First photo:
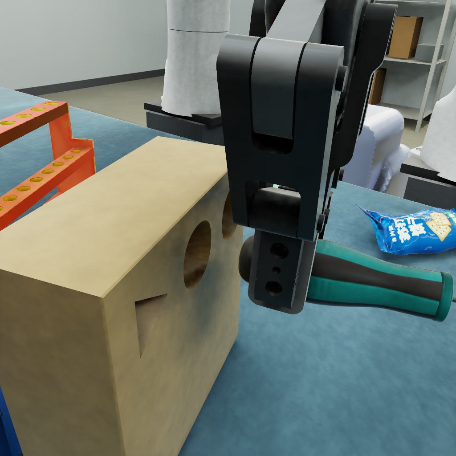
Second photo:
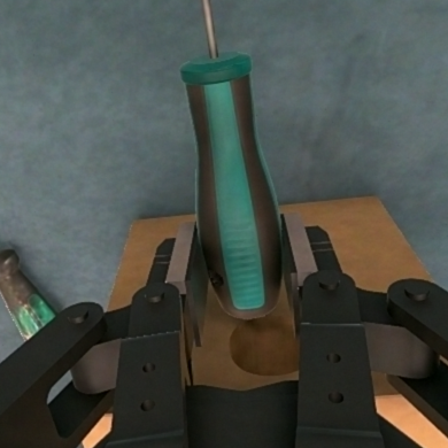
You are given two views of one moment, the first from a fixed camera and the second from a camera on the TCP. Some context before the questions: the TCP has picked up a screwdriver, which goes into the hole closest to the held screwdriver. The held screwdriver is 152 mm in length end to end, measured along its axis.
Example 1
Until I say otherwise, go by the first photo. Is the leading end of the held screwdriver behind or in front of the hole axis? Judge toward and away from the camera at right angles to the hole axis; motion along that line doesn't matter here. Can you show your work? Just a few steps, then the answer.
The first photo: leading end at (242, 255), hole at (198, 254)
The second photo: leading end at (250, 305), hole at (270, 343)
Let g be the gap along the axis, d the offset away from the first photo's camera, and s the offset downward in the first photo
s ≈ -3.7 mm
In the first photo it looks 18.2 mm out along the axis: 0.94 g + 0.34 d = 18.2
In the second photo it looks -5.6 mm across the axis (right is positive): -0.84 d + 0.54 s = -5.6
Solving: g = 17.8 mm, d = 4.3 mm
So: behind
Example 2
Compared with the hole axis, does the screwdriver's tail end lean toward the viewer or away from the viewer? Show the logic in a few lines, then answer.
If it were straight, the screwdriver would be seen about 76° from end-on
It's seen about 78° from end-on
Its tail end leans 78 - 76 = 2° away from the viewer, so its leading end points toward the viewer
So: away
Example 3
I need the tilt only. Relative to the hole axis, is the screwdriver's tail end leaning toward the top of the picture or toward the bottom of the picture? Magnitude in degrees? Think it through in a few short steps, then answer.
Leading end at (242, 255)
50 mm back along its center line: (362, 280)
If it were straight, that would be at (362, 283)
The difference has a component of 2.5 px toward the top of the picture
At about 2.54 px/mm, that's 2.5 / 2.54 = 1.0 mm
Its tail end leans asin(1.0 / 50) = 1° that way, so its leading end points toward the bottom of the picture
So: 1 degree up
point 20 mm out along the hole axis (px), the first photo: (242, 265)
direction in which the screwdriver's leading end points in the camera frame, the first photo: [-0.95, -0.18, 0.26]
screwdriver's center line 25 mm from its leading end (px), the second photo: (241, 242)
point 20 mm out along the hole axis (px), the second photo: (267, 298)
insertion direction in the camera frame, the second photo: [0.13, 0.88, 0.45]
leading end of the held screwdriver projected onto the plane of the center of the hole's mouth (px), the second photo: (254, 346)
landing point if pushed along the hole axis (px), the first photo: (203, 247)
